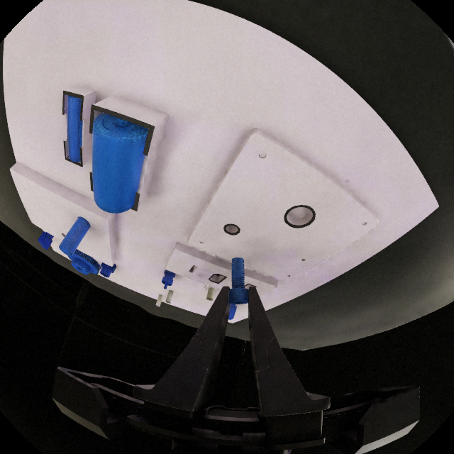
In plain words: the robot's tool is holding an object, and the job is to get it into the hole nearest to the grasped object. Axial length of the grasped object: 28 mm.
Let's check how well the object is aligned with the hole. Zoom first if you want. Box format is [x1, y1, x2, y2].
[150, 190, 280, 320]
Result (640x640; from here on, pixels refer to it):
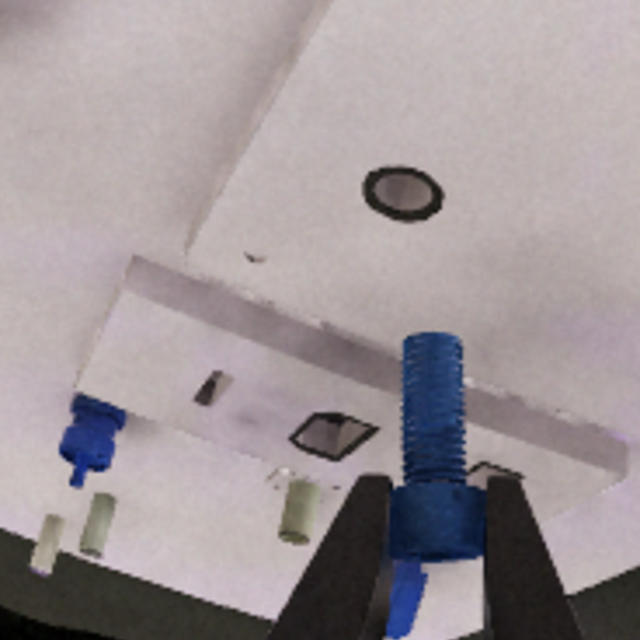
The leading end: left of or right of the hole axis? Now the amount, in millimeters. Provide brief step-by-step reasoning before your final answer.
Leading end at (432, 343), hole at (403, 194)
Gap along the axis ≈ 25.2 mm
Pushed straight in, it lands at (452, 198)
Its miss has a component of 49.1 px right
Scale that way ≈ 6.76 px/mm
Offset = 49.1 / 6.76 = 7.3 mm
=> 7.3 mm right
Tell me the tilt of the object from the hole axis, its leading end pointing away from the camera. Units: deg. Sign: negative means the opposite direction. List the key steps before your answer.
If it were straight, the object would be seen about 58° from end-on
It's seen about 69° from end-on
Its tail end leans 69 - 58 = 11° farther from the camera, so its leading end points closer to the camera
=> -11
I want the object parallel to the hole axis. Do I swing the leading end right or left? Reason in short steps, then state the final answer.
Leading end at (432, 343)
20 mm back along its center line: (435, 491)
If it were straight, that would be at (413, 480)
The difference has a component of 24.8 px right
At about 8.14 px/mm, that's 24.8 / 8.14 = 3.0 mm
Its tail end leans asin(3.0 / 20) = 9° that way, so its leading end points left
=> right
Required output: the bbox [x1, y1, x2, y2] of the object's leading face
[401, 331, 463, 354]
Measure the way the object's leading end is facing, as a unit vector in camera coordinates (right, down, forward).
[0.00, -0.86, 0.51]
